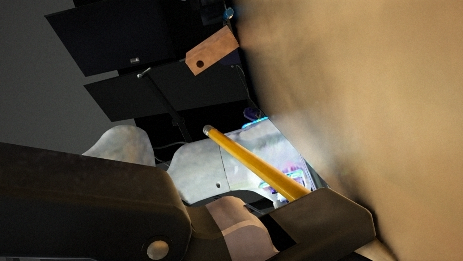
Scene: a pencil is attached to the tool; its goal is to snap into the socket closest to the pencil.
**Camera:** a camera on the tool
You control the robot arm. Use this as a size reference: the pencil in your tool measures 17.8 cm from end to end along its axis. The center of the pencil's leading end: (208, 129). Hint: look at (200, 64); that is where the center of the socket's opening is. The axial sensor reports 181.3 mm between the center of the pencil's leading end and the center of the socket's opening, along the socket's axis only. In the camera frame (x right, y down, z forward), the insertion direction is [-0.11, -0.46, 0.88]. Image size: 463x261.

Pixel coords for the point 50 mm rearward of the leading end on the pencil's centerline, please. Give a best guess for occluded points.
(229, 145)
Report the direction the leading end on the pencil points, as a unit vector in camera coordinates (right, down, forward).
[-0.33, -0.19, 0.93]
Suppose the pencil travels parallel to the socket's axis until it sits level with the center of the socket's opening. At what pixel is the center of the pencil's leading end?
(202, 63)
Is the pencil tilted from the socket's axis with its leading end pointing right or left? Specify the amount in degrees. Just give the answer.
Left, 14 degrees
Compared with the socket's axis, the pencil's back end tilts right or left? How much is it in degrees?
Right, 14 degrees
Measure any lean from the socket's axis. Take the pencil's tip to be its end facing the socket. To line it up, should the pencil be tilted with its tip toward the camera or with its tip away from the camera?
Tilt it 16° with its tip toward the camera.
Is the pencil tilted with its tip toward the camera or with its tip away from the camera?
It's tilted 16° with its tip away from the camera.
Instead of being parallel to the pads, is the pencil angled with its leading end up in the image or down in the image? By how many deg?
0 degrees
